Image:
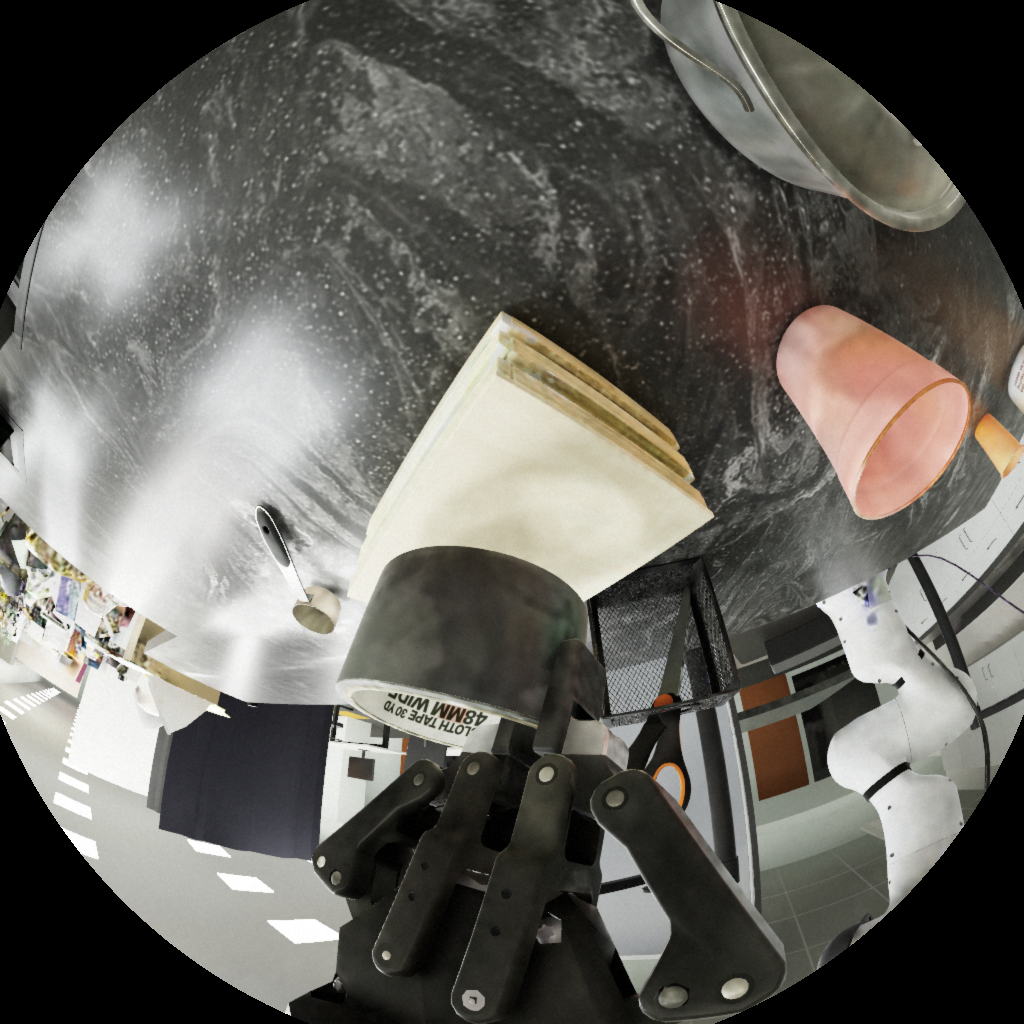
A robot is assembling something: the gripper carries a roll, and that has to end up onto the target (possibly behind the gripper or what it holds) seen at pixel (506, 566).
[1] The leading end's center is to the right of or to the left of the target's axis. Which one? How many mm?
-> left, 11 mm

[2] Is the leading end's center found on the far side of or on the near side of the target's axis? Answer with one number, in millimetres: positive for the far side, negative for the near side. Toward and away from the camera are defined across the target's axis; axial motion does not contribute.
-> -3

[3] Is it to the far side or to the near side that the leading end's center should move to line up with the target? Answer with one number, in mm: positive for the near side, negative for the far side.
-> -3

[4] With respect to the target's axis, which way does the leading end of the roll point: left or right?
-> right

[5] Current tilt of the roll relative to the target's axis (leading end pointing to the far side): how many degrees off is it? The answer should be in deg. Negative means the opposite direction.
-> 4

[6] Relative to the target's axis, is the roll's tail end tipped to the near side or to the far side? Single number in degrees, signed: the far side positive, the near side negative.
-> -4
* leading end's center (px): (480, 614)
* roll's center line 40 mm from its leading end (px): (458, 705)
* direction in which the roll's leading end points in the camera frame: [0.16, -0.69, 0.70]
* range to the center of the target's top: 17.3 cm
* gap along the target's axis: 26 mm
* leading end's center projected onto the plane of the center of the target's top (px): (482, 562)
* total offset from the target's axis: 11 mm
